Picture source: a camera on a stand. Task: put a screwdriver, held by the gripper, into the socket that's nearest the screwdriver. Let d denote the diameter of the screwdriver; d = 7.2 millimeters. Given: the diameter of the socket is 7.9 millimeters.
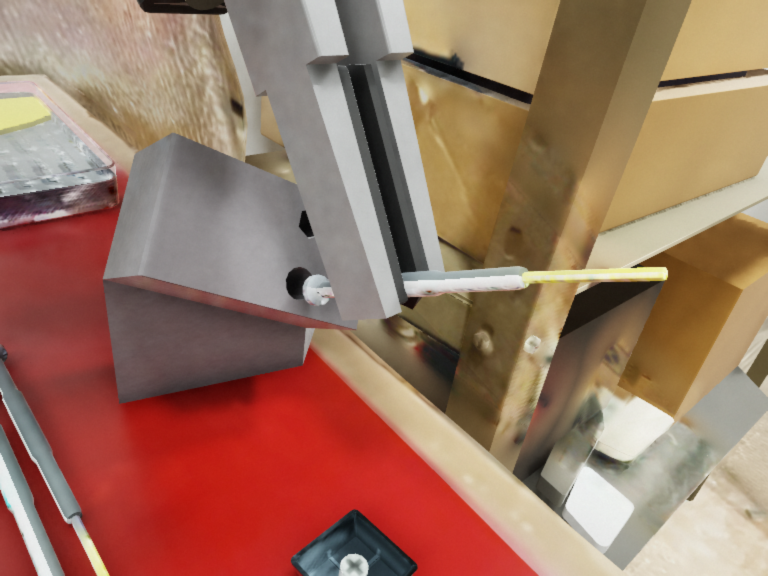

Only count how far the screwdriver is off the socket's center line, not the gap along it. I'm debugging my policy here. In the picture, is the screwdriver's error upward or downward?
Downward
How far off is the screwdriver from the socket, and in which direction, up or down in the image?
2 mm down
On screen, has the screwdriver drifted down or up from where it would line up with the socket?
Down
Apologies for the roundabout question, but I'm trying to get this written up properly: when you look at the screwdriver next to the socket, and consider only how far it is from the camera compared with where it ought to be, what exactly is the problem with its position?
It's too far from the camera
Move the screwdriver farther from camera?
No
